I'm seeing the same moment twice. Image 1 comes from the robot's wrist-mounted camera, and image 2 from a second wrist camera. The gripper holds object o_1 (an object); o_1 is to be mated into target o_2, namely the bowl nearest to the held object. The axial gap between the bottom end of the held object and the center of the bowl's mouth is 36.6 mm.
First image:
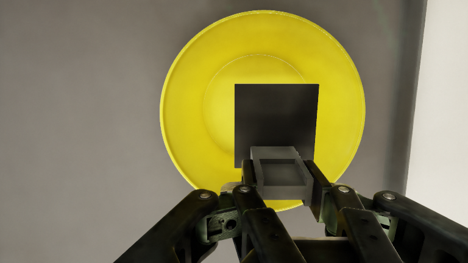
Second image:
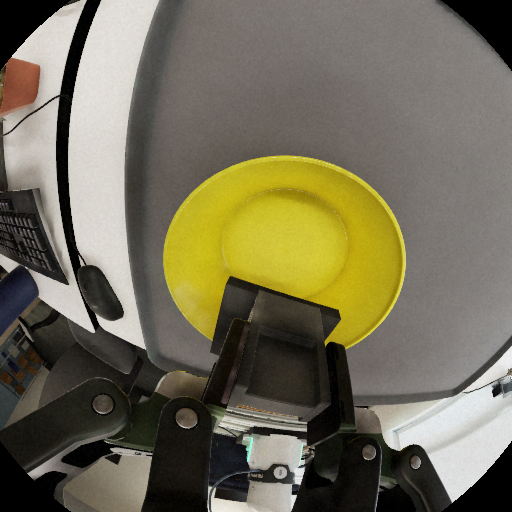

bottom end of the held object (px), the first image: (274, 125)
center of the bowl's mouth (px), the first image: (260, 120)
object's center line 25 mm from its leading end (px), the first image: (280, 137)
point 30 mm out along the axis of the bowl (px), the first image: (263, 127)
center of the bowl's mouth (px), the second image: (283, 293)
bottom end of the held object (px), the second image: (267, 334)
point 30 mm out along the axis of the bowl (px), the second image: (282, 326)
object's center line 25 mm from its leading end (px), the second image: (262, 369)
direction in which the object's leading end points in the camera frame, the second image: [0.14, -0.41, 0.90]
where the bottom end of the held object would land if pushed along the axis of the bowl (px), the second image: (272, 293)
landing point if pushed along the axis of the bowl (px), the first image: (269, 117)

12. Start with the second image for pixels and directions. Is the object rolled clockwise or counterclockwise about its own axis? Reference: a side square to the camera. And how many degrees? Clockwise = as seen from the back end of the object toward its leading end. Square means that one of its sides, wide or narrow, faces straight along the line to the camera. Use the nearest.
12 degrees clockwise

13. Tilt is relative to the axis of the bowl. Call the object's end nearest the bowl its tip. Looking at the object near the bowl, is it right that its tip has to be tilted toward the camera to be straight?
Yes

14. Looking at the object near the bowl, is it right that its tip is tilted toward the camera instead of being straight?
No

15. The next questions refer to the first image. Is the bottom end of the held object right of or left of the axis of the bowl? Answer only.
right

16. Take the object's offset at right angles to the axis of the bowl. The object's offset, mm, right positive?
7.5 mm
